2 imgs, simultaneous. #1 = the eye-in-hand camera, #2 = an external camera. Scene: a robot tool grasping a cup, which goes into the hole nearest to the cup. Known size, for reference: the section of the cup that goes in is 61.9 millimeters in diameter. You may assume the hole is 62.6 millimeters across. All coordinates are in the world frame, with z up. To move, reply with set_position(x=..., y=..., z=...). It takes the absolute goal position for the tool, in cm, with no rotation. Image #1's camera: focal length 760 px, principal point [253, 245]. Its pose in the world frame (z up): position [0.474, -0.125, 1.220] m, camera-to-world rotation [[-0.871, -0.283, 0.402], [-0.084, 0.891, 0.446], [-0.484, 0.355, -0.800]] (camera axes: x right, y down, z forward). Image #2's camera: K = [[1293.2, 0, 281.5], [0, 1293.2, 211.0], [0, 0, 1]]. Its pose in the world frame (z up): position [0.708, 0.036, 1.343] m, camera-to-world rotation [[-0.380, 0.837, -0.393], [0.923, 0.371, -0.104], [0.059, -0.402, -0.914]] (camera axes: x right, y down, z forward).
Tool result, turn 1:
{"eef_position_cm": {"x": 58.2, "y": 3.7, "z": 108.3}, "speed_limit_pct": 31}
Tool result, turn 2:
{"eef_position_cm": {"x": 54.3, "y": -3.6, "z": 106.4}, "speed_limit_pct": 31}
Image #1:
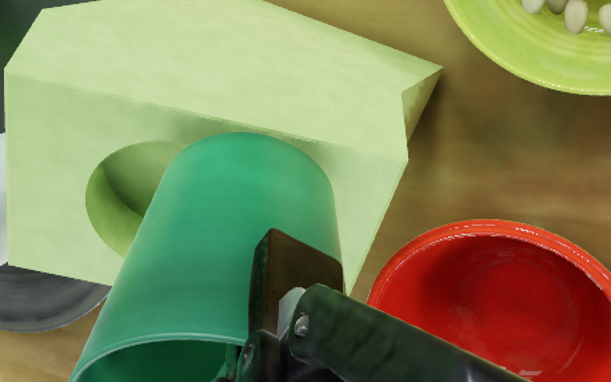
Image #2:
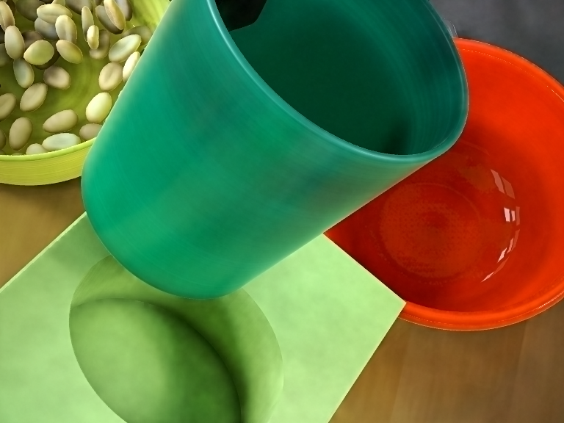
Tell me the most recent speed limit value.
31%
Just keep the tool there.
set_position(x=54.3, y=-3.6, z=106.4)
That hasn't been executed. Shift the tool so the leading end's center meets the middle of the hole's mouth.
set_position(x=57.5, y=-1.9, z=106.0)
